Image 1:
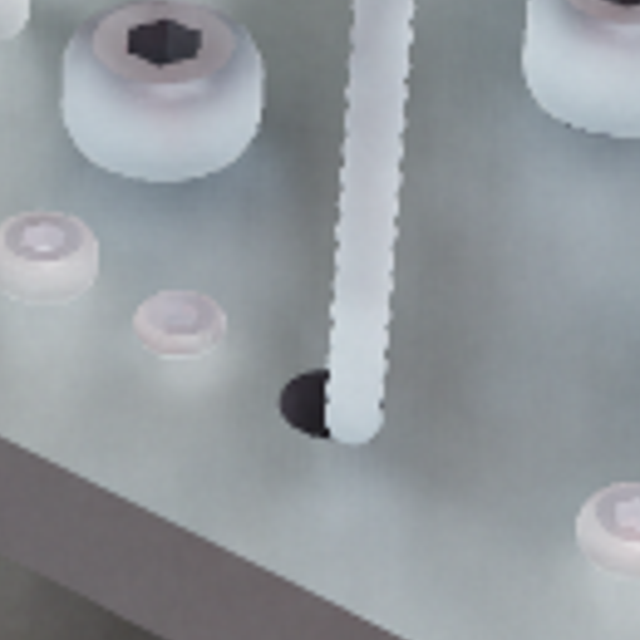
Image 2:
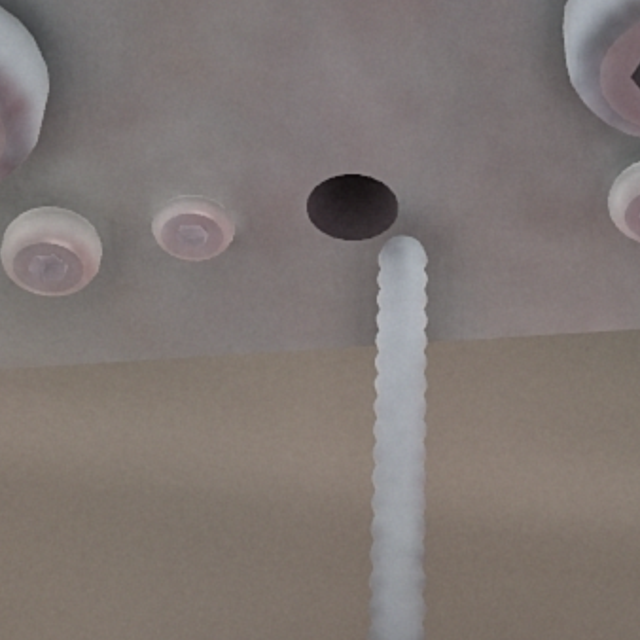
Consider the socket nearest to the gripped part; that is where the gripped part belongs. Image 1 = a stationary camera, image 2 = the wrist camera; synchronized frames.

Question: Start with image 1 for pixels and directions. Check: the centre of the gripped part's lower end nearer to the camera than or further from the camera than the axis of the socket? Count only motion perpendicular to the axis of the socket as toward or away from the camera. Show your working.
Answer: Image 1: leading end at (352, 428), socket at (331, 404)
Image 2: leading end at (402, 250), socket at (352, 207)
Let g be the gap along the axis, d the offset away from image 1's camera, and s the offset to the right in image 1
s ≈ 1.3 mm
In image 1 it looks -1.3 mm out along the axis: 0.76 g + 0.65 d = -1.3
In image 2 it looks 2.7 mm out along the axis: 0.69 g - 0.56 d - 0.46 s = 2.7
Solving: g = 1.6 mm, d = -3.9 mm
=> nearer
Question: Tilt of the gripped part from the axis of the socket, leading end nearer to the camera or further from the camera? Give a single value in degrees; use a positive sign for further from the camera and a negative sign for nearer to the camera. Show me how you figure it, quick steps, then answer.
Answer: If it were straight, the gripped part would be seen about 49° from end-on
It's seen about 51° from end-on
Its back end leans 51 - 49 = 2° further from the camera, so its leading end points nearer to the camera
=> -2
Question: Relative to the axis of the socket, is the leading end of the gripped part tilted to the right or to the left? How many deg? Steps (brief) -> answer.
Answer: Leading end at (352, 428)
20 mm back along its center line: (373, 140)
If it were straight, that would be at (370, 144)
The difference has a component of 2.2 px to the right
At about 18.62 px/mm, that's 2.2 / 18.62 = 0.1 mm
Its back end leans asin(0.1 / 20) = 0° that way
=> 0°
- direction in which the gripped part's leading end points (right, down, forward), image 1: [-0.06, 0.82, 0.57]
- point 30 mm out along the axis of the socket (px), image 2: (339, 585)
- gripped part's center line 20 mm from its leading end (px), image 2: (399, 485)
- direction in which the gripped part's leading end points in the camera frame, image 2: [-0.01, -0.63, 0.77]
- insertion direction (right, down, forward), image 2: [-0.02, -0.65, 0.76]
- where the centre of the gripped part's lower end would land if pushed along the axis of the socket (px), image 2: (402, 233)
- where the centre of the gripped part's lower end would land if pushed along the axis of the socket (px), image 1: (350, 450)
